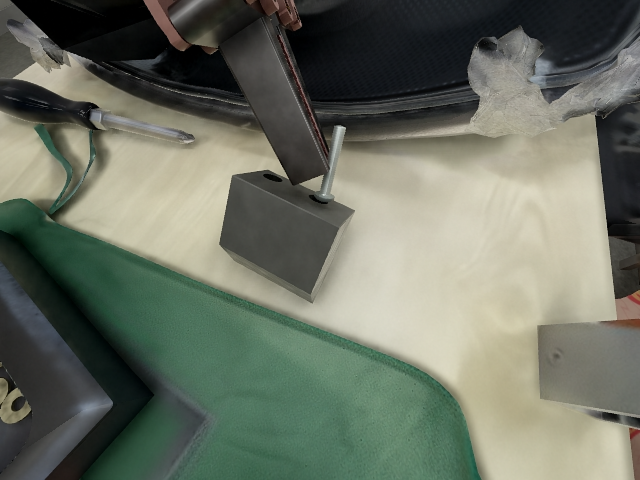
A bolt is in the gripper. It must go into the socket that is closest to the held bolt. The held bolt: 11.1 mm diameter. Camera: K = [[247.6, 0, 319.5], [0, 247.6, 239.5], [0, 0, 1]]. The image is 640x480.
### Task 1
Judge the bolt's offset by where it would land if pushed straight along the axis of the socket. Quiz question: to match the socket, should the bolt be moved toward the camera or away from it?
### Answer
Away from it
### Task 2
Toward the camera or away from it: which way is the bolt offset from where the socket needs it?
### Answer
Toward
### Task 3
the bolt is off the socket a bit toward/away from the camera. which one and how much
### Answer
toward, 8.9 mm
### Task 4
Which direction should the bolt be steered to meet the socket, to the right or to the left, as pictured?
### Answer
It should be steered to the left.
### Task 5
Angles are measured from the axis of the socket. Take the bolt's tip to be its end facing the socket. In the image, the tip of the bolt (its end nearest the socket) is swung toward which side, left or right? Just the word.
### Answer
right
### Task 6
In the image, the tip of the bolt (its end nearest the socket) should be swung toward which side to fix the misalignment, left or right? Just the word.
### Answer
left
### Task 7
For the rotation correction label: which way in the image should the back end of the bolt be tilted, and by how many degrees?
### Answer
Right, 7°
